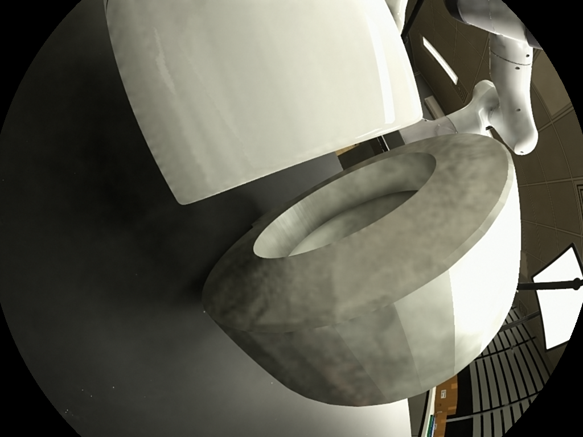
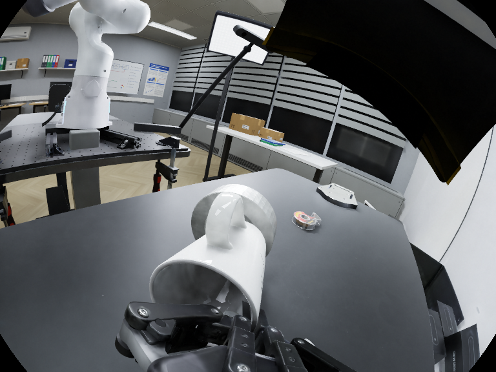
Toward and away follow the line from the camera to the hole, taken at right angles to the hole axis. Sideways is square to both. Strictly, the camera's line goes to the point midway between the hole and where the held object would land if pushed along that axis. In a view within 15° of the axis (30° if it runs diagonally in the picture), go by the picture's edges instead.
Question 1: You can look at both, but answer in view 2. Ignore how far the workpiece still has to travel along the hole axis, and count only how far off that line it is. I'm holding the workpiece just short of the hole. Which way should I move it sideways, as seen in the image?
Left.

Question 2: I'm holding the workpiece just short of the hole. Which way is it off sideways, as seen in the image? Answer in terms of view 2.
Right.

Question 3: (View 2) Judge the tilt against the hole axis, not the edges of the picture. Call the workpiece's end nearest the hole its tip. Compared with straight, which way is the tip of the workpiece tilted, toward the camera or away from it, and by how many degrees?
Away from the camera, 11°
